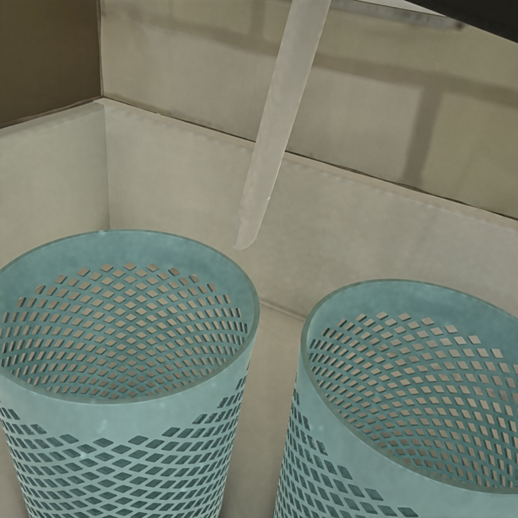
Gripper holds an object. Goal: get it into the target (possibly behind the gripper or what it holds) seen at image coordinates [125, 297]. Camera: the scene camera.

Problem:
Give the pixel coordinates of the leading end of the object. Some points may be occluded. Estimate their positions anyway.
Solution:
(241, 247)

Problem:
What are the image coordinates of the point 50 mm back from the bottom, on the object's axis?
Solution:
(289, 86)

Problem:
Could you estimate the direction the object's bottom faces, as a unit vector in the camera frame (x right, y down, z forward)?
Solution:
[-0.25, 0.79, 0.56]

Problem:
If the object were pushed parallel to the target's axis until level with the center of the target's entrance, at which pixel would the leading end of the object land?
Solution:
(233, 318)

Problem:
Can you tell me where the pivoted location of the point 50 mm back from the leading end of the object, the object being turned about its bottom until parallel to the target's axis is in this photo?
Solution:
(261, 79)

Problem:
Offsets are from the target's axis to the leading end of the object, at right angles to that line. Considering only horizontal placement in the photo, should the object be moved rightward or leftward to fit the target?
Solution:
It should be moved leftward.

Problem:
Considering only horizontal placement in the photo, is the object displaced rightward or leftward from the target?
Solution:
It's displaced rightward.

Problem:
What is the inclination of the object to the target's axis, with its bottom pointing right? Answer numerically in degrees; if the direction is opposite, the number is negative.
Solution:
-8

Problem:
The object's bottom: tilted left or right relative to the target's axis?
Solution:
Left

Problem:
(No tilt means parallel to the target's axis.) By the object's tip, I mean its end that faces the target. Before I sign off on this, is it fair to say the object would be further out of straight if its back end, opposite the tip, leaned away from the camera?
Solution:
No

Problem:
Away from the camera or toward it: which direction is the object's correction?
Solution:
Away from the camera.
